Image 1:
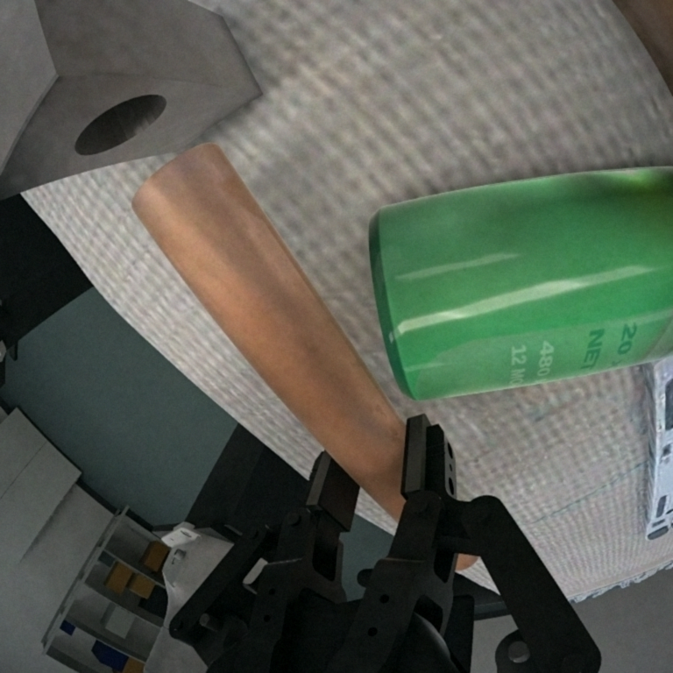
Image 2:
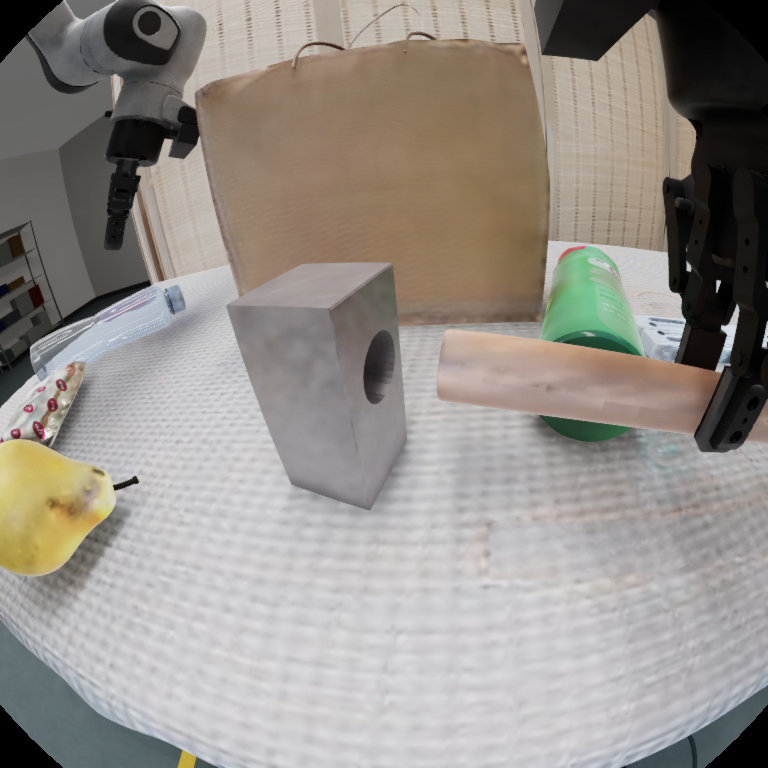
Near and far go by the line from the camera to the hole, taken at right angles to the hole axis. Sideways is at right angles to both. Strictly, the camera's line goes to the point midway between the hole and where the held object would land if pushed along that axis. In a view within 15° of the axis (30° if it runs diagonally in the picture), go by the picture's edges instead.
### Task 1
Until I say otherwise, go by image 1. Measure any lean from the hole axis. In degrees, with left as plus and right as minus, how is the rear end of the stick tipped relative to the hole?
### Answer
-7°
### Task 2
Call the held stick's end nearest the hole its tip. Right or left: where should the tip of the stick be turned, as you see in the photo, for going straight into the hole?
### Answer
right
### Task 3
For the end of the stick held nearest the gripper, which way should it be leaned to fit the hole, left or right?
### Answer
left
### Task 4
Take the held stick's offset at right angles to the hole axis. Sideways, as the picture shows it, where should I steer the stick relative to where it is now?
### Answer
Further left
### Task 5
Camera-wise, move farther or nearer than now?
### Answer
Farther
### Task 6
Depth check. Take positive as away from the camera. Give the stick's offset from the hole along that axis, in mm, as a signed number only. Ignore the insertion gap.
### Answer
-5
